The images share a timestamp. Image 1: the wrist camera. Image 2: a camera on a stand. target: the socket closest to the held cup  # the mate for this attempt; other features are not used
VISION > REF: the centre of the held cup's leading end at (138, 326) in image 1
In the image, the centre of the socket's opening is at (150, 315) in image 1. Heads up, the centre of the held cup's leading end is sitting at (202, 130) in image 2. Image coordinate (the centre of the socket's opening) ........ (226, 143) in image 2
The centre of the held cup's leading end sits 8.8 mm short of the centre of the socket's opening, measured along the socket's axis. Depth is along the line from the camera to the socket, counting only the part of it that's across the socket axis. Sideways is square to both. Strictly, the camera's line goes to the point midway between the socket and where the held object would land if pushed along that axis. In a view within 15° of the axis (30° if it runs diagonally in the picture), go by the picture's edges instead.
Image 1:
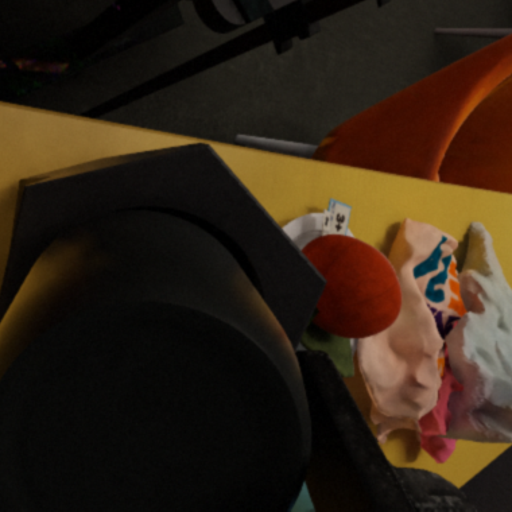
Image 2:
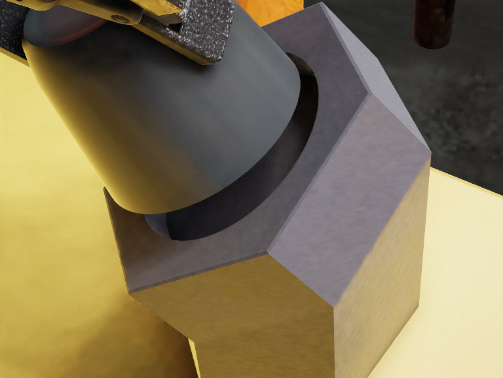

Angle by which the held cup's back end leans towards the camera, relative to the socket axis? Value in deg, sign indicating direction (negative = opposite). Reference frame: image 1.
9.0

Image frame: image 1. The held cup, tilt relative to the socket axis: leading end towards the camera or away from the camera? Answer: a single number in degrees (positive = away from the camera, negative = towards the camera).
9.0

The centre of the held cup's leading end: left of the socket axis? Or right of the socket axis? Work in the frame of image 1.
Left

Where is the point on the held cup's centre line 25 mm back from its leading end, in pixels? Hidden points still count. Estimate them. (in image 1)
(138, 354)

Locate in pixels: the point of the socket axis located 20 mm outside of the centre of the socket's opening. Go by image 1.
(148, 343)

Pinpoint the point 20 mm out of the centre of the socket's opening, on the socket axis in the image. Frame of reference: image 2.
(189, 111)

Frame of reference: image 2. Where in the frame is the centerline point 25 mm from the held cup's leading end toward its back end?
(163, 80)

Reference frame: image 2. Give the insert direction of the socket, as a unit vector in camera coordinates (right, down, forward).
[0.62, 0.54, 0.57]

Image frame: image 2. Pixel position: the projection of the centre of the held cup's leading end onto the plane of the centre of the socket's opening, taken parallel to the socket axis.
(218, 144)

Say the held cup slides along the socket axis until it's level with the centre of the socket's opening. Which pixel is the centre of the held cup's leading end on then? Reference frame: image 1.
(139, 315)

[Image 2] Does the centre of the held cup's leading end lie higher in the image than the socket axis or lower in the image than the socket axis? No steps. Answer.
Lower
